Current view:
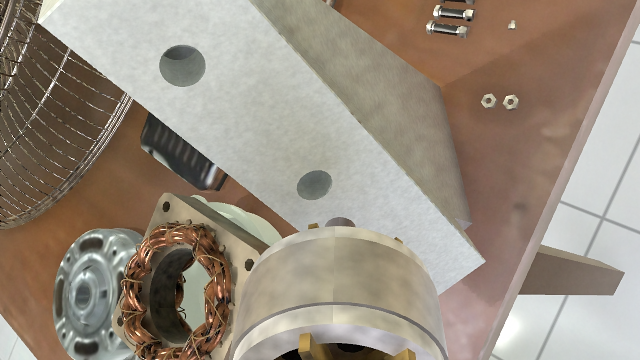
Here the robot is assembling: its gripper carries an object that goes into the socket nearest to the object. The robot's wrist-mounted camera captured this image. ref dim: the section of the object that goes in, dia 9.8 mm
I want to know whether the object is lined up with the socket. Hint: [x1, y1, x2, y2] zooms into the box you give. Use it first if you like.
[250, 120, 490, 360]
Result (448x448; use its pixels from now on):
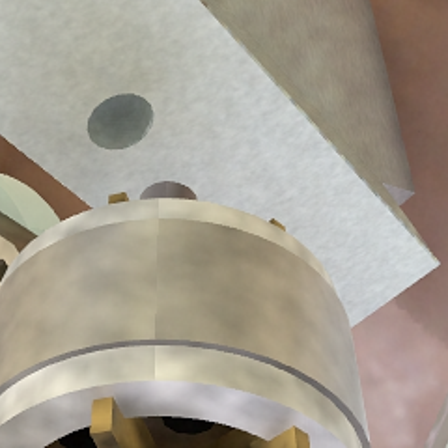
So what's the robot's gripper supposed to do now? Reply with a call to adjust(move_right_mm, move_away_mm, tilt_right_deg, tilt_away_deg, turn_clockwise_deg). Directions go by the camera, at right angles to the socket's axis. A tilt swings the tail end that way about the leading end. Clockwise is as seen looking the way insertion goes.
adjust(-1.5, 2.3, 17, 6, 0)
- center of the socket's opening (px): [120, 122]
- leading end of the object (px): [168, 203]
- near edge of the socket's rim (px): [109, 97]
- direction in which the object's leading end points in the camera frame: [0.04, -0.60, 0.80]
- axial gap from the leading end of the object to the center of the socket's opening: 27 mm
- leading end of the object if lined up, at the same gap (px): [163, 216]
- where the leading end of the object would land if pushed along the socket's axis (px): [124, 110]
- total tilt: 18.1°
